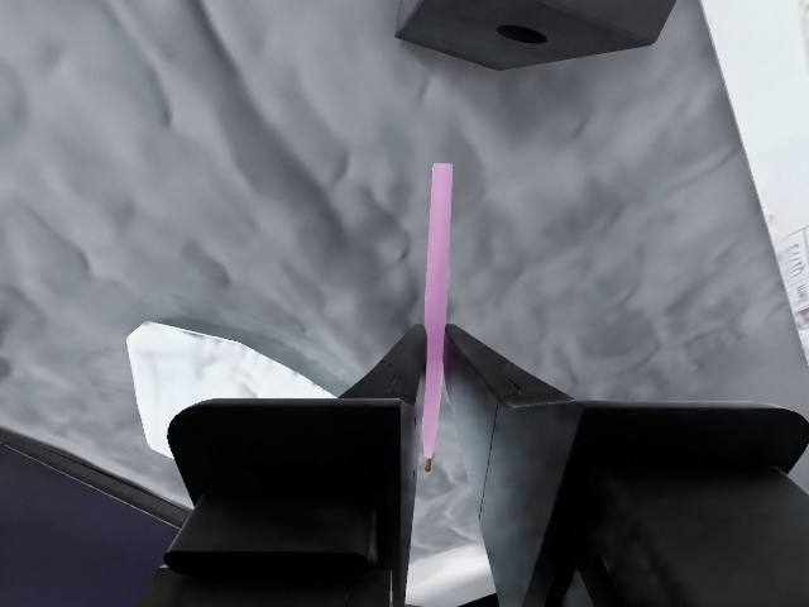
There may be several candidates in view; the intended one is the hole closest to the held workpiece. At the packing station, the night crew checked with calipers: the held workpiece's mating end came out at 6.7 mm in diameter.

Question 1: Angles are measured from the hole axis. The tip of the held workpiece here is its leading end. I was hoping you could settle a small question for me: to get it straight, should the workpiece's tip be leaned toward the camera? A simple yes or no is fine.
Yes
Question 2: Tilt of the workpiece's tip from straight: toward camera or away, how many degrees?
Away, 6°
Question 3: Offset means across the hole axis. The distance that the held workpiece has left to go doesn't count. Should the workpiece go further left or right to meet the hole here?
right
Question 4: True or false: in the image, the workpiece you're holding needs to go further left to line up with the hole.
False
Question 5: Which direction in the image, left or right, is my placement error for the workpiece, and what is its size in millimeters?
Left, 9.6 mm
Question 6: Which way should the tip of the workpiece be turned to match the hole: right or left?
Right
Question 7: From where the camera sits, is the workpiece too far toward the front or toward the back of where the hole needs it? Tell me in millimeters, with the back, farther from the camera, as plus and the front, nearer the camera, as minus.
-2.2 mm
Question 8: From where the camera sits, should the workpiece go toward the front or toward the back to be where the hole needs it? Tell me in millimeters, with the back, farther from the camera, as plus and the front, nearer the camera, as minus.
+2.2 mm
